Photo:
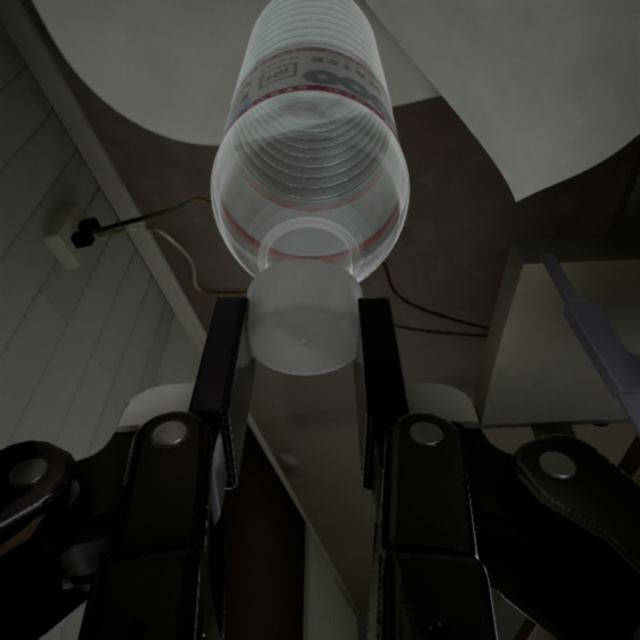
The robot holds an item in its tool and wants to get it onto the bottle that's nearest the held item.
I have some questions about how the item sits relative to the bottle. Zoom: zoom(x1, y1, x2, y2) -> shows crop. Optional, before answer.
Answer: zoom(200, 70, 460, 330)
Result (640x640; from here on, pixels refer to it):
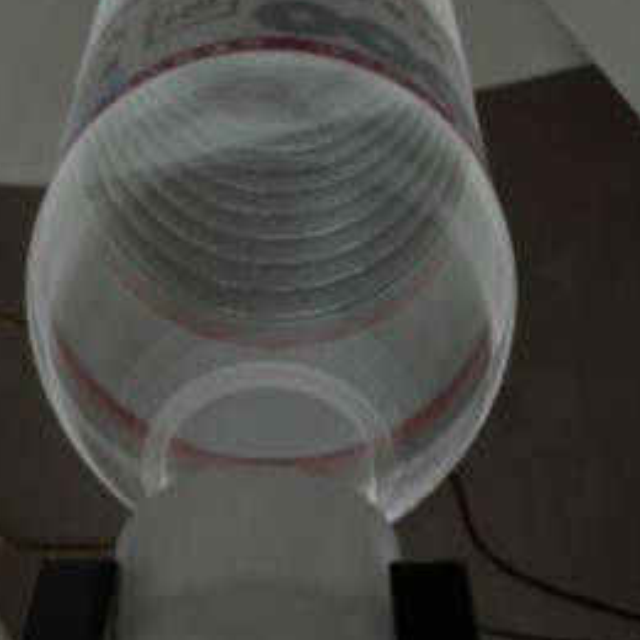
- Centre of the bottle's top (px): (268, 476)
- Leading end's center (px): (258, 567)
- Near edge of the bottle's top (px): (272, 367)
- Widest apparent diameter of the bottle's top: 254 px
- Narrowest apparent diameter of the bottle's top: 202 px
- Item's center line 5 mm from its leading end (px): (258, 607)
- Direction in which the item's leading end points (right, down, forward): [-0.01, -0.77, 0.64]
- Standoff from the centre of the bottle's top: 23.7 mm
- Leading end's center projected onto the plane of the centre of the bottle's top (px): (263, 424)
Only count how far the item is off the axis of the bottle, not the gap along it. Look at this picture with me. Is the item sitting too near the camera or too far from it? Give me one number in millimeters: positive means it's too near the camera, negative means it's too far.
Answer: +7.1 mm
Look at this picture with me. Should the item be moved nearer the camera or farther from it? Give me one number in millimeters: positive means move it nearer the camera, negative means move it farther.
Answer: -7.1 mm
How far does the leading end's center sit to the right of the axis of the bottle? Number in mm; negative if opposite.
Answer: -0.8
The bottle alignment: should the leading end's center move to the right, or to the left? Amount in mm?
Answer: Right, 0.8 mm
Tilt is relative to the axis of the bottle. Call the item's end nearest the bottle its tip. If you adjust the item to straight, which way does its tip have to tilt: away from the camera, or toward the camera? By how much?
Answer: Away from the camera, 7 degrees
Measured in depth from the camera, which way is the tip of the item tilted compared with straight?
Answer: Toward the camera
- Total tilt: 7°
